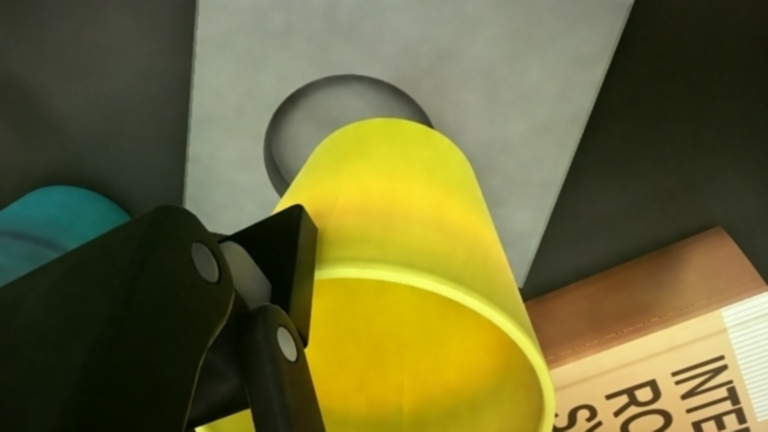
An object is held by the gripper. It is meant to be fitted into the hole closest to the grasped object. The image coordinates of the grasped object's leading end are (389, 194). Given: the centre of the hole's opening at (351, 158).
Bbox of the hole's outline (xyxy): [263, 74, 439, 231]
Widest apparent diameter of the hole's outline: 176 px
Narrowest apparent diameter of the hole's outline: 156 px
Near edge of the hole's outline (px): (355, 73)
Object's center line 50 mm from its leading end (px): (376, 298)
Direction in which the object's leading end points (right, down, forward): [0.07, -0.56, 0.82]
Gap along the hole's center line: 19.0 mm
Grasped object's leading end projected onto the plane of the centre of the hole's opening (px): (389, 167)
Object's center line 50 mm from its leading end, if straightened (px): (388, 287)
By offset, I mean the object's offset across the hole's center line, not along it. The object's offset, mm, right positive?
13.2 mm
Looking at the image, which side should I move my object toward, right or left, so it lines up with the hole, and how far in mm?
Left, 13.2 mm
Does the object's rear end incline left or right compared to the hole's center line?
Left
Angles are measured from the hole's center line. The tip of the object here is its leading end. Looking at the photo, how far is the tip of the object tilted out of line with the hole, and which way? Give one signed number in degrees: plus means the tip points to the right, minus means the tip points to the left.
3°
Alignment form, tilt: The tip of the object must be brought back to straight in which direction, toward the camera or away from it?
The tip must be brought back 4° away from the camera.
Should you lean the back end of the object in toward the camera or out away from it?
toward
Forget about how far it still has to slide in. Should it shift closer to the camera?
Yes
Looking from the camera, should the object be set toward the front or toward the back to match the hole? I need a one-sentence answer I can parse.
It should be set toward the front.
